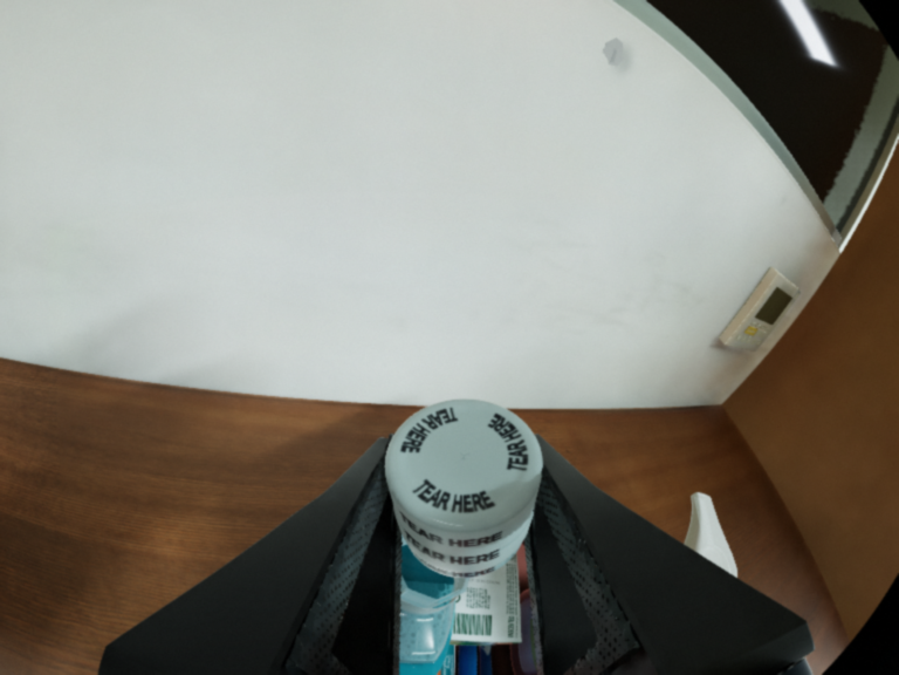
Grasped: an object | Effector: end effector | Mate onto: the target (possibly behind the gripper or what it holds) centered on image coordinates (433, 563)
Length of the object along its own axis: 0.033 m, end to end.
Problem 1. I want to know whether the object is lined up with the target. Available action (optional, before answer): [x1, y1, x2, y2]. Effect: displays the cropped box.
[320, 370, 610, 660]
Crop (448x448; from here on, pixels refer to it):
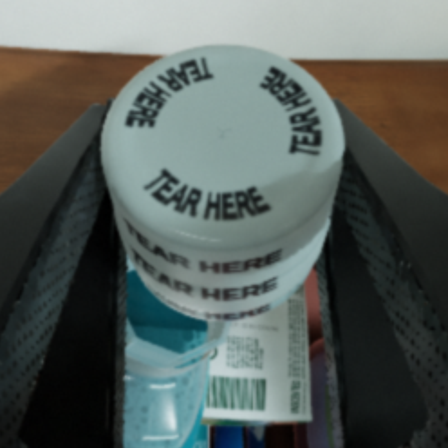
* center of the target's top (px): (176, 298)
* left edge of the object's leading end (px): (129, 234)
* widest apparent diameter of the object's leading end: 188 px
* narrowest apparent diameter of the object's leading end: 166 px
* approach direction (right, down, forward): [-0.34, 0.73, 0.59]
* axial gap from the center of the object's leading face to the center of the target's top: 24.7 mm
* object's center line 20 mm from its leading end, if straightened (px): (275, 180)
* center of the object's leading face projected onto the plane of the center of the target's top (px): (177, 279)
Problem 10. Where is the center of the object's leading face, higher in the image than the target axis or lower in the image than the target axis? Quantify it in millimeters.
4.1 mm higher
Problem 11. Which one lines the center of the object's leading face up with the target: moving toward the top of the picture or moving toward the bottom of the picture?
down
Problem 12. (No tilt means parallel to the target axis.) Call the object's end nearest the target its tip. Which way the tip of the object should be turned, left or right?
It should be turned to the left.
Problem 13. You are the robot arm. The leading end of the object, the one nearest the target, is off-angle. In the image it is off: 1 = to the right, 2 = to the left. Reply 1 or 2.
1
